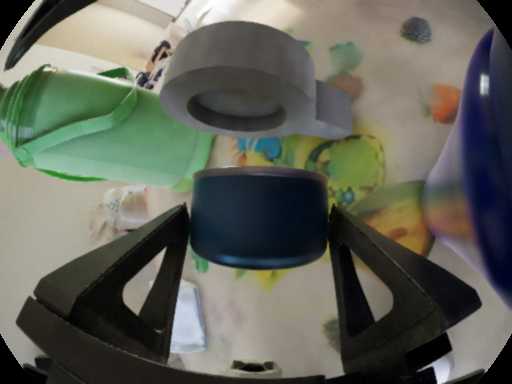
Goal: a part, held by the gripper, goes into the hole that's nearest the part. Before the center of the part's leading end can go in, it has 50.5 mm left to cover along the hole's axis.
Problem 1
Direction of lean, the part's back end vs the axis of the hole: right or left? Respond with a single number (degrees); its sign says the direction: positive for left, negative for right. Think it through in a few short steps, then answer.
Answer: Leading end at (260, 177)
30 mm back along its center line: (258, 234)
If it were straight, that would be at (255, 234)
The difference has a component of 3.4 px right
At about 1.89 px/mm, that's 3.4 / 1.89 = 1.8 mm
Its back end leans asin(1.8 / 30) = 3° that way, so its leading end points left
=> -3

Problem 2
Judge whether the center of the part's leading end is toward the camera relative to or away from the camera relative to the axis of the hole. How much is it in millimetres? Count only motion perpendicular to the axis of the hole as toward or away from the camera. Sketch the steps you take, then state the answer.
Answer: Leading end at (260, 177), hole at (236, 114)
Gap along the axis ≈ 50.5 mm
Pushed straight in, it lands at (268, 93)
Its miss has a component of 24.1 px toward the camera
Scale that way ≈ 0.67 px/mm
Offset = 24.1 / 0.67 = 36.0 mm
=> Toward, 36.0 mm
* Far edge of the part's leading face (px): (255, 183)
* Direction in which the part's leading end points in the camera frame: [0.03, -1.00, 0.05]
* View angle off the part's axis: 83°
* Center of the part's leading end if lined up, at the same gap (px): (228, 180)
